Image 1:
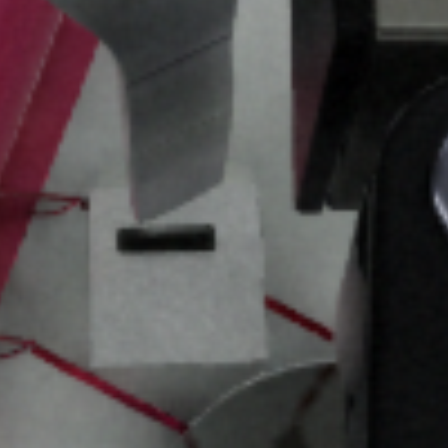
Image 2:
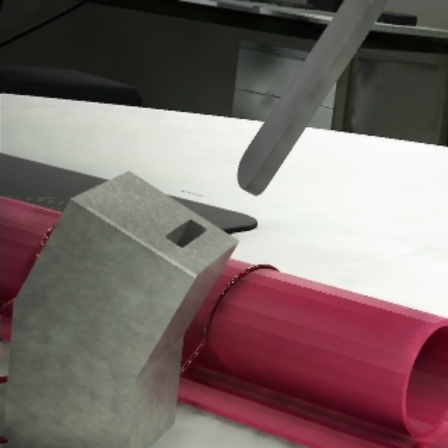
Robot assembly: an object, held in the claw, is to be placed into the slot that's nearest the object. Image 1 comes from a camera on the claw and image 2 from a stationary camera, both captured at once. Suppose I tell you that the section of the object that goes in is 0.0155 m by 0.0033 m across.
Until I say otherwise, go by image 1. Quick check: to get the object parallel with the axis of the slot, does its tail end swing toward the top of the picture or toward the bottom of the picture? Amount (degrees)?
Down, 2°

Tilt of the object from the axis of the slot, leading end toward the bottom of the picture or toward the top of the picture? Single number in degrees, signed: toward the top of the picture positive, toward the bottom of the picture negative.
-2
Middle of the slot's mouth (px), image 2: (186, 233)
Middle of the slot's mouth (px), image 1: (166, 239)
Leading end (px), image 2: (244, 185)
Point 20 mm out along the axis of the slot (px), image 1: (165, 230)

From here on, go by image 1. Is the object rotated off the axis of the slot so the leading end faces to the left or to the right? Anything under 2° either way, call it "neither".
neither
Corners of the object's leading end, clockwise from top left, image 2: (234, 169), (248, 176), (255, 202), (240, 194)
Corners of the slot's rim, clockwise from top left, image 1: (116, 227), (214, 224), (216, 251), (117, 254)
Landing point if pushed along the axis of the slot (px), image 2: (206, 250)
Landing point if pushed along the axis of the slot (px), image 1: (177, 204)
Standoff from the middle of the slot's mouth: 15 mm
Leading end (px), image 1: (177, 195)
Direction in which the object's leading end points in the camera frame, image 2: [-0.56, 0.79, 0.24]
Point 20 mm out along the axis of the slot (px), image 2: (235, 149)
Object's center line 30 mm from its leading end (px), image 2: (328, 57)

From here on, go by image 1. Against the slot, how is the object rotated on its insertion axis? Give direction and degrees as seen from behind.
Anticlockwise 24°

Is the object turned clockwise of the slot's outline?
No.

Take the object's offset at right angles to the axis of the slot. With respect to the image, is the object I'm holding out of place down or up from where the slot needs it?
up

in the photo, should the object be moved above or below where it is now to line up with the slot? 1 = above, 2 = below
2
